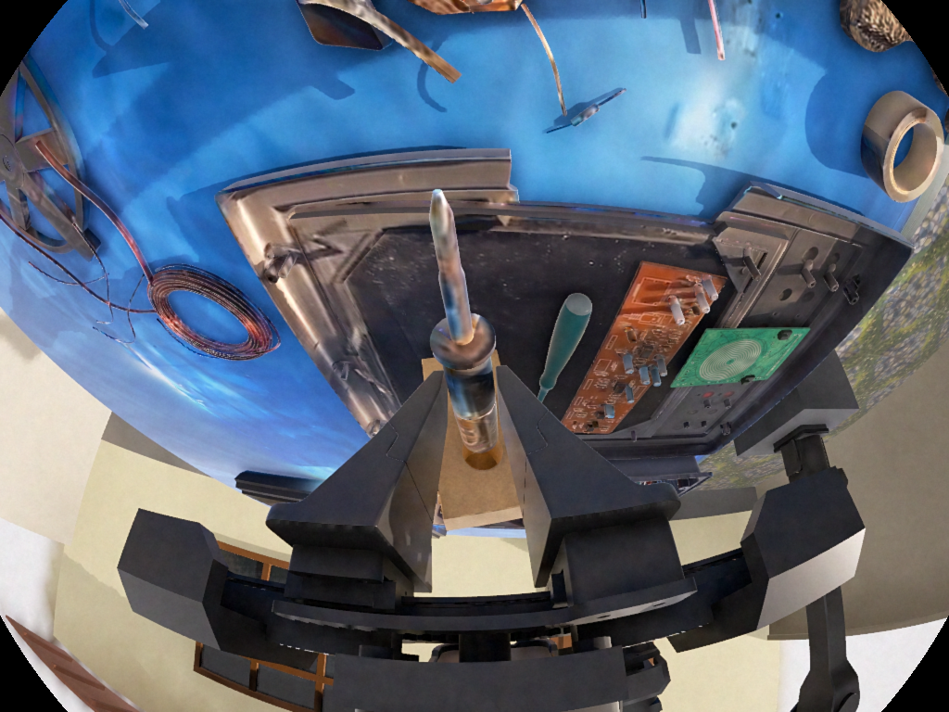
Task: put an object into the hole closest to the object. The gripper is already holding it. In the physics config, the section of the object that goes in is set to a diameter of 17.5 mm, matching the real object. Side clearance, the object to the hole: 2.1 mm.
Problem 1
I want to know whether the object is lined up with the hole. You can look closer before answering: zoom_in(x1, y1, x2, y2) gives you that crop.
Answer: zoom_in(420, 330, 570, 480)
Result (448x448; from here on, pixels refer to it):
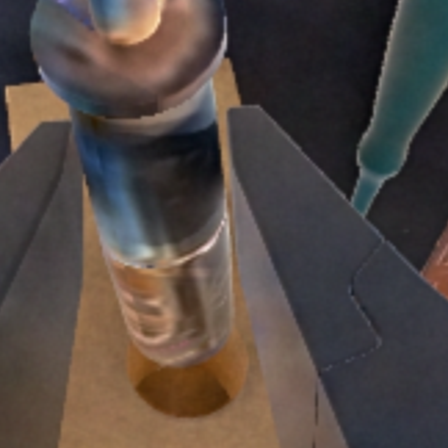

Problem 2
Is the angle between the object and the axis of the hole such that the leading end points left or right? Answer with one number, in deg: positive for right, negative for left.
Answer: 6

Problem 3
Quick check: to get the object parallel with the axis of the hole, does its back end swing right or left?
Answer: right

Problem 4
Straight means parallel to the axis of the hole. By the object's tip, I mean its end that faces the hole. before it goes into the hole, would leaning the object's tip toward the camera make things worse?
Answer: no

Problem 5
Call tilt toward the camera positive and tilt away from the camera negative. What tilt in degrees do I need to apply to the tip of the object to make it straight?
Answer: +2°

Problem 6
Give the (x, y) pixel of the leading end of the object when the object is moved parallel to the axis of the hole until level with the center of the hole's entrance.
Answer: [176, 361]

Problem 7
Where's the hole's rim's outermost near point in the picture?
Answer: [180, 417]

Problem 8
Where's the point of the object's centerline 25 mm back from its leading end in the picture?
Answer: [169, 256]

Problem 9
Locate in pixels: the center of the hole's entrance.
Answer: [187, 360]

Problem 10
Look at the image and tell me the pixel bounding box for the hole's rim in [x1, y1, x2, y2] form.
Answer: [126, 304, 247, 418]

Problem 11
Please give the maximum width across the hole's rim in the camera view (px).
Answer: 122

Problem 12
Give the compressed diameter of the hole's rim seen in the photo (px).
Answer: 112

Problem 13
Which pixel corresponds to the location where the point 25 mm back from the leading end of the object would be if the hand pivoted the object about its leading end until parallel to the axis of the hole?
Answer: [187, 253]

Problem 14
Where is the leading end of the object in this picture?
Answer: [180, 320]

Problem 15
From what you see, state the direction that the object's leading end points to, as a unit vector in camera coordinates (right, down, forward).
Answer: [0.08, 0.56, 0.83]
